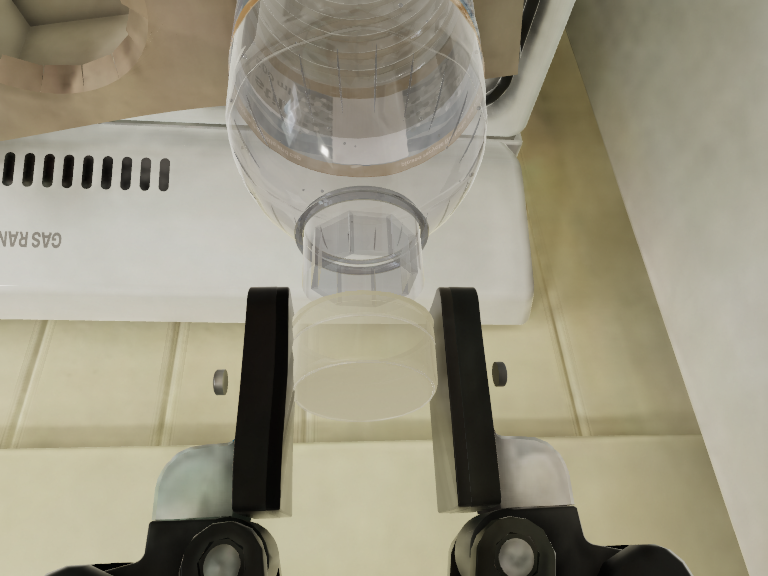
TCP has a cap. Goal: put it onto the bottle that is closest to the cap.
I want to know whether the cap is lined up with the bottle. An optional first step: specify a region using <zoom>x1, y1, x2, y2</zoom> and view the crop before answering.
<zoom>260, 200, 500, 440</zoom>
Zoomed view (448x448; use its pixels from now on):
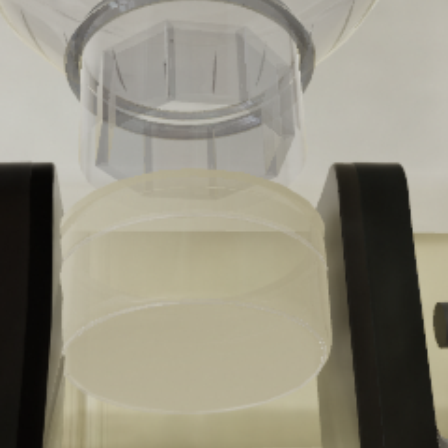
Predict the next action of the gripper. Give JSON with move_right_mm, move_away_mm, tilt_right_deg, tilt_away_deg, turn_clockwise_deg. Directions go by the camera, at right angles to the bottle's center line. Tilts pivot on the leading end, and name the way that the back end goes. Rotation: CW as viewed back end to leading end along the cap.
{"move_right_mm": 0.5, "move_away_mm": 0.7, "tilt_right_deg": 0, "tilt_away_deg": 3, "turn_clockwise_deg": 0}
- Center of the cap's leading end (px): [191, 244]
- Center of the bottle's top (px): [193, 150]
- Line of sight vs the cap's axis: 59 degrees
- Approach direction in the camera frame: [-0.05, -0.85, 0.53]
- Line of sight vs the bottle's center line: 57 degrees
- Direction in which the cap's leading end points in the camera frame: [-0.04, -0.82, 0.57]
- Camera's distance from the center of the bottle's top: 12.0 cm
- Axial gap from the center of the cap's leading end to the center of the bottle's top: 12 mm
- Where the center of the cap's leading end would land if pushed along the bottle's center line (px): [188, 147]
